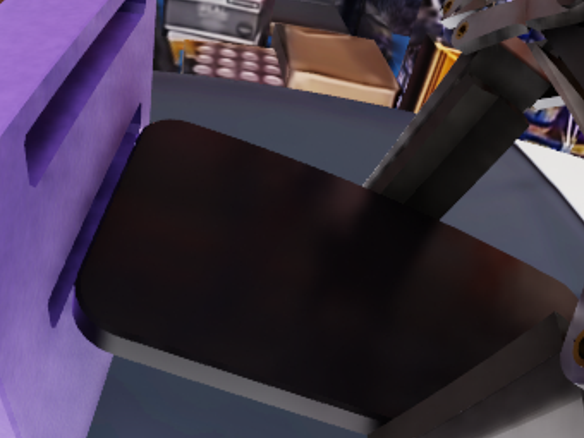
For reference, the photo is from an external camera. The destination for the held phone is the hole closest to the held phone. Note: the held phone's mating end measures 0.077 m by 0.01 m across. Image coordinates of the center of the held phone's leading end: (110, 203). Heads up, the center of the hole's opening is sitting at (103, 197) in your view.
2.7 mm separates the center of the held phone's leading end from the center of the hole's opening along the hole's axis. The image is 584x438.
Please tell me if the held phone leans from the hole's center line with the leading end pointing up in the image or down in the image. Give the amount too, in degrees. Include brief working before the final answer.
Leading end at (110, 203)
50 mm back along its center line: (301, 268)
If it were straight, that would be at (311, 246)
The difference has a component of 24.7 px down in the image
At about 4.06 px/mm, that's 24.7 / 4.06 = 6.1 mm
Its tail end leans asin(6.1 / 50) = 7° that way, so its leading end points up in the image
Final answer: 7° up
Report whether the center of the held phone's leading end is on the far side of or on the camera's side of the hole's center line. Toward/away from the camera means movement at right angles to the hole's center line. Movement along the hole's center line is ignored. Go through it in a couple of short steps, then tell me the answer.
Leading end at (110, 203), hole at (103, 197)
Gap along the axis ≈ 2.7 mm
Pushed straight in, it lands at (99, 201)
Its miss has a component of 2.8 px towards the camera
Scale that way ≈ 0.91 px/mm
Offset = 2.8 / 0.91 = 3.1 mm
Final answer: Camera's side
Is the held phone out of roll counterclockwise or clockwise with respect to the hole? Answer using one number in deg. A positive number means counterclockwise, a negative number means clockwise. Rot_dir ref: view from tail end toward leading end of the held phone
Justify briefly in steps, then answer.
Across its leading end, its midline runs from (107, 216) to (113, 189)
Matched to the hole, that would run from (107, 216) to (113, 189)
So it's rolled about 0°
Final answer: 0
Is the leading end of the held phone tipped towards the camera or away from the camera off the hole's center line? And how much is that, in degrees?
6° towards
